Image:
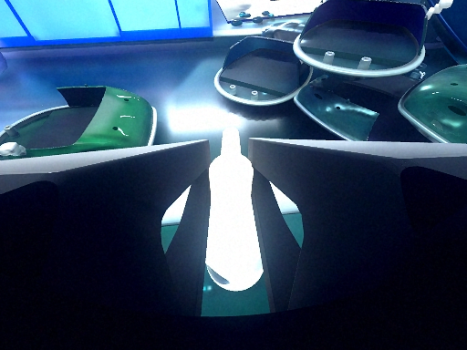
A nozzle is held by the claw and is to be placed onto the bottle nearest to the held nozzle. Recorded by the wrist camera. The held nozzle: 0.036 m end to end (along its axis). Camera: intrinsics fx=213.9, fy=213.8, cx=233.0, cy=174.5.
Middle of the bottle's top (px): [237, 217]
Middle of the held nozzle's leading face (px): [231, 197]
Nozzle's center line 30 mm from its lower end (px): [228, 144]
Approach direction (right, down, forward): [0.01, 0.63, 0.77]
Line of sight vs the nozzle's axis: 34.3°
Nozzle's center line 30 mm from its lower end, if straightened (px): [229, 145]
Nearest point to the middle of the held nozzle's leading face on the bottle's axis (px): [238, 189]

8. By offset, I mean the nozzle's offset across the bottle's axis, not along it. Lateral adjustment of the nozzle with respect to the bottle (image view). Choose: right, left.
Right

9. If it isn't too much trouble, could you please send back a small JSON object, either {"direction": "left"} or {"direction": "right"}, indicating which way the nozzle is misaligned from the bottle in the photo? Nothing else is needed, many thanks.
{"direction": "left"}

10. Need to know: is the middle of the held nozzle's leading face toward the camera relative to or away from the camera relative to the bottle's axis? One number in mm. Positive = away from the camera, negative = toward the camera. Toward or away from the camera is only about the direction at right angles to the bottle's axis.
-4
